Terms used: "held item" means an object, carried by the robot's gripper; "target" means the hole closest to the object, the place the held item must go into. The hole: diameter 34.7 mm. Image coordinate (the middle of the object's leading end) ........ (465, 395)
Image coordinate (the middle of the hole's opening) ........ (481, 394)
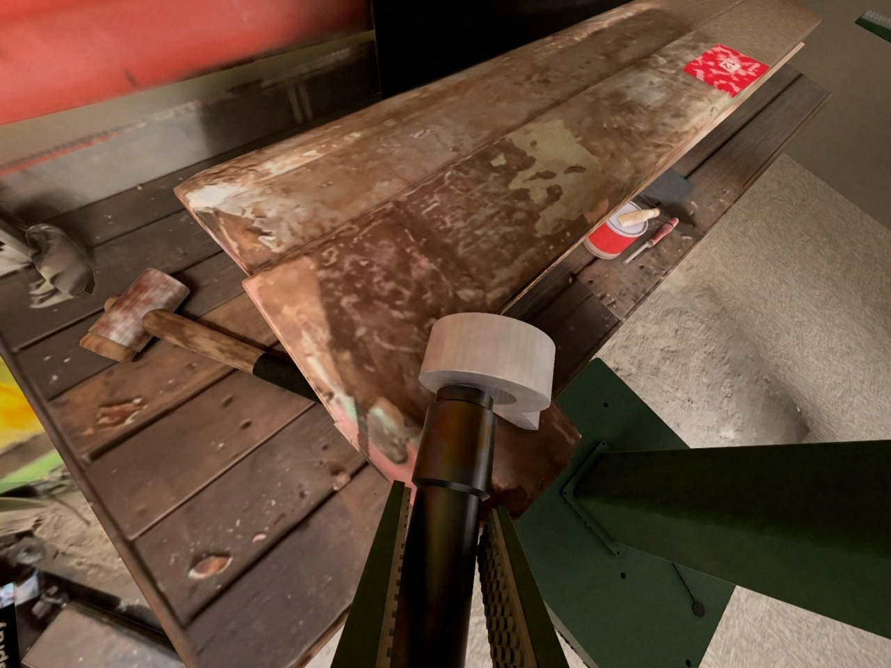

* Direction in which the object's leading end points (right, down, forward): [0.18, -0.80, 0.57]
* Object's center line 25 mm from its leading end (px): (457, 444)
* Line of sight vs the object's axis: 66°
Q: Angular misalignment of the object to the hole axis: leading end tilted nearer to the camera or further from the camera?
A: Further
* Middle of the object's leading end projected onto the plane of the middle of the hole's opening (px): (466, 390)
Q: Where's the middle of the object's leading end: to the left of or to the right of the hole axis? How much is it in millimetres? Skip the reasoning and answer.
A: 8.1 mm left
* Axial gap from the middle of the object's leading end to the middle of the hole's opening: 2.2 mm
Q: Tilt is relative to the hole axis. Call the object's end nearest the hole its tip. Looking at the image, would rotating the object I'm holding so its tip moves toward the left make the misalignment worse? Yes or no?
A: Yes
